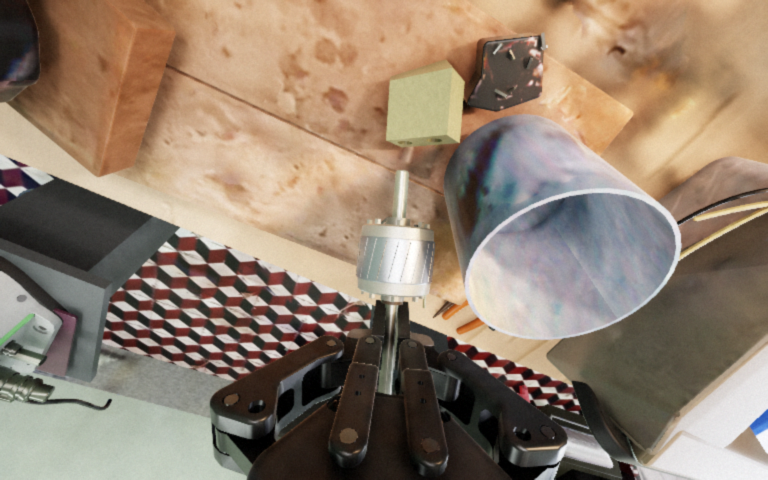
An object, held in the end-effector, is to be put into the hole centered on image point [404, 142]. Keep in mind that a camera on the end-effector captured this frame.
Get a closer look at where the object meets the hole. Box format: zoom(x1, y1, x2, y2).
zoom(350, 110, 460, 220)
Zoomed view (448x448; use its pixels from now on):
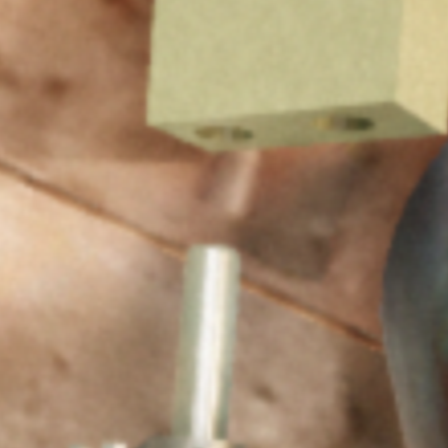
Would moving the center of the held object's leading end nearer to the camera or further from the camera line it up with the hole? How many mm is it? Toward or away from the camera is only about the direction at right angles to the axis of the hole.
Unclear from this view: probably between 4.0 mm further and 15.0 mm further. I'd look again from closer, or from another side.
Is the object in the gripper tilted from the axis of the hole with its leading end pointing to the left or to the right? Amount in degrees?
Right, 1°
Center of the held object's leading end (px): (214,250)
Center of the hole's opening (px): (223,133)
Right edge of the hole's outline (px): (254,135)
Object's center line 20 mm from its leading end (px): (203,387)
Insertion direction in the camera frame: [0.07, -1.00, -0.06]
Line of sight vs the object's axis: 77°
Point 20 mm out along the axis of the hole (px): (214,268)
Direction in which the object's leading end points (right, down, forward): [0.08, -1.00, 0.01]
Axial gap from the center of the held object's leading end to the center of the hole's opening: 18.3 mm
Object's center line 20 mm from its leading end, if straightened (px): (204,388)
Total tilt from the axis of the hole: 4°
